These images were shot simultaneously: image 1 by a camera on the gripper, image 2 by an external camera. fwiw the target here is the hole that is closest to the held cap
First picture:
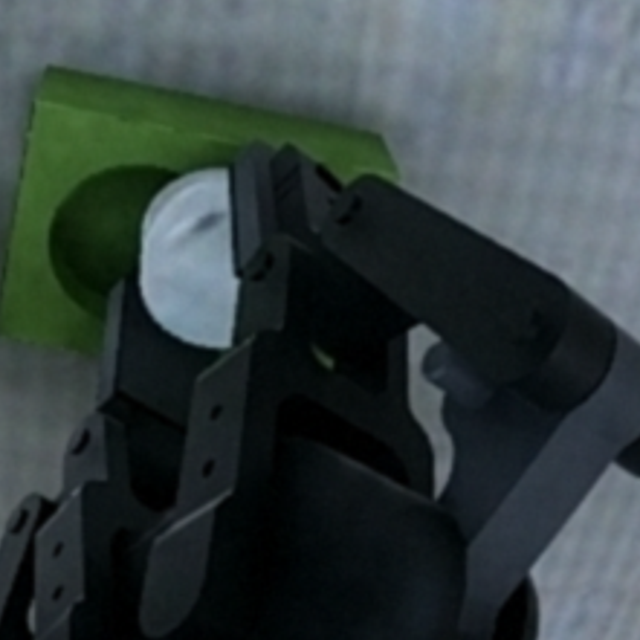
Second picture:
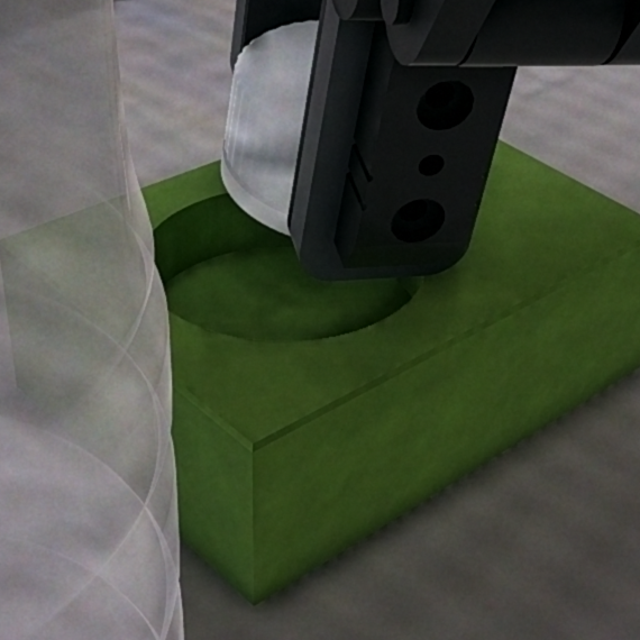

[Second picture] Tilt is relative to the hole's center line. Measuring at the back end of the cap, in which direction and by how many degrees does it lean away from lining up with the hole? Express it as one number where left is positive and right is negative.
-6°

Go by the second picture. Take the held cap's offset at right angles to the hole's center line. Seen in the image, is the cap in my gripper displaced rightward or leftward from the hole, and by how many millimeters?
Rightward, 6.5 mm

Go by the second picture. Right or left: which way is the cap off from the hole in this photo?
It's off to the right.

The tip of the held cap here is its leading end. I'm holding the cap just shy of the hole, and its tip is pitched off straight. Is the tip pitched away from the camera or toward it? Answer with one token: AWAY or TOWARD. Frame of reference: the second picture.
AWAY

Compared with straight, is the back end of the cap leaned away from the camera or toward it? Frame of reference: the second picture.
Toward the camera

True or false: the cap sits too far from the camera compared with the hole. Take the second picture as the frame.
True
